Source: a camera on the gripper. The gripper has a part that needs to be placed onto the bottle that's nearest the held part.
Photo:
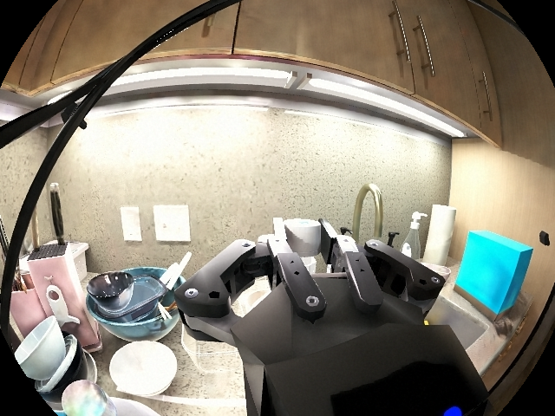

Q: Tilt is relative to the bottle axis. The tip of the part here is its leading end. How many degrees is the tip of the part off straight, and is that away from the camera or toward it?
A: 2°, toward the camera
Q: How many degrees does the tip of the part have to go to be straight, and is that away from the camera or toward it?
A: 2°, away from the camera
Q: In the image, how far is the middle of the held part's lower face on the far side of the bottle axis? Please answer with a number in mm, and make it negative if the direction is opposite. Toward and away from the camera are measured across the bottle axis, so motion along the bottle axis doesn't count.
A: 2
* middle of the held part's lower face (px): (300, 250)
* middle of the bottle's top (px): (299, 259)
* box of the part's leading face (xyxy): [279, 244, 320, 257]
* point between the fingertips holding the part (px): (299, 228)
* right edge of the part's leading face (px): (320, 251)
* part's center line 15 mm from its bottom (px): (301, 232)
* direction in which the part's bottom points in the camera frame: [-0.03, 0.99, 0.12]
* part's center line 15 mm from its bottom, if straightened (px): (301, 232)
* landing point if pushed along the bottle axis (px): (299, 258)
